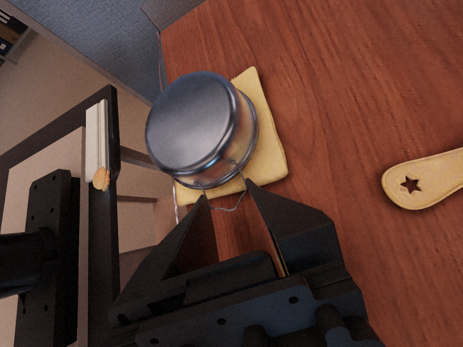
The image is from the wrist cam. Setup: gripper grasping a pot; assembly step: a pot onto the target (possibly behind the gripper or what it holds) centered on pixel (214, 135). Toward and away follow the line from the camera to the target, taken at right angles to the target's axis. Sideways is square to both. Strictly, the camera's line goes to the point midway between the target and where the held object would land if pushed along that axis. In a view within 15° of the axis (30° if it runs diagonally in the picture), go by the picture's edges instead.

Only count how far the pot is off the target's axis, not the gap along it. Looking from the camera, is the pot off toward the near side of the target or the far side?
Far side
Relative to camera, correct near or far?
Near
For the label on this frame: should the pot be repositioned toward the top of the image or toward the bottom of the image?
Top
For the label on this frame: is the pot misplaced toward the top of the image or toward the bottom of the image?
Bottom
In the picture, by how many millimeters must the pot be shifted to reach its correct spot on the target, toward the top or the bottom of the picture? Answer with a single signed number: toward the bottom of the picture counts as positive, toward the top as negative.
-5 mm
